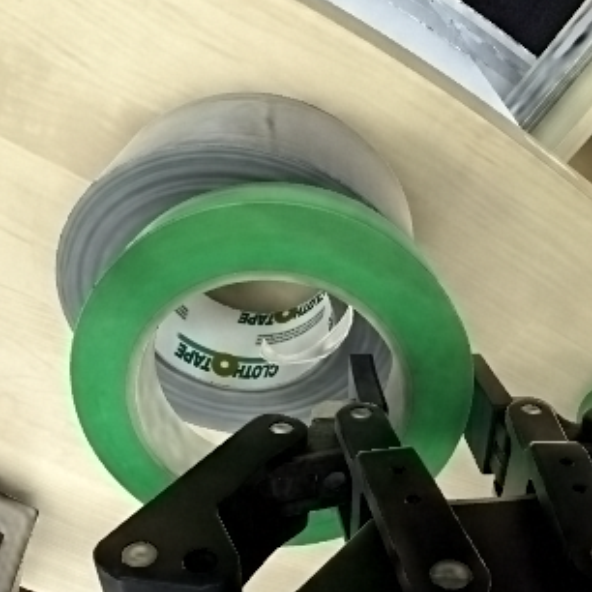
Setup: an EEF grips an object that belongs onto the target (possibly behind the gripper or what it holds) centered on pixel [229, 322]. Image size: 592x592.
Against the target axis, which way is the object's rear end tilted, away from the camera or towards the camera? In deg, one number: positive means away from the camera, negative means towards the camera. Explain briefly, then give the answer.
Leading end at [269, 365]
20 mm back along its center line: [264, 399]
If it were straight, that would be at [261, 414]
The difference has a component of 13.0 px towards the camera
At about 2.13 px/mm, that's 13.0 / 2.13 = 6.1 mm
Its rear end leans asin(6.1 / 20) = 18° that way, so its leading end points away from the camera
So: -18

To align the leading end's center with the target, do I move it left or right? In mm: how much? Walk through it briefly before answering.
Leading end at [269, 365], target at [229, 322]
Gap along the axis ≈ 26.1 mm
Pushed straight on, it lands at [279, 311]
Its miss has a component of 45.7 px right
Scale that way ≈ 2.78 px/mm
Offset = 45.7 / 2.78 = 16.4 mm
So: left, 16.4 mm

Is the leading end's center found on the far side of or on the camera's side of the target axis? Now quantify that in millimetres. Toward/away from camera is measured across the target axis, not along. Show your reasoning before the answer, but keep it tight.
Leading end at [269, 365], target at [229, 322]
Gap along the axis ≈ 26.1 mm
Pushed straight on, it lands at [279, 311]
Its miss has a component of 22.3 px towards the camera
Scale that way ≈ 2.05 px/mm
Offset = 22.3 / 2.05 = 10.9 mm
So: camera's side, 10.9 mm

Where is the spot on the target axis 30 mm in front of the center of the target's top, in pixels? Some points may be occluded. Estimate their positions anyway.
[213, 384]

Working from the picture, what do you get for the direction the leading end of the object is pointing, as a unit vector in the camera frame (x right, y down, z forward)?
[-0.04, -0.37, 0.93]

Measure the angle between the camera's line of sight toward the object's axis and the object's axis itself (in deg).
30°
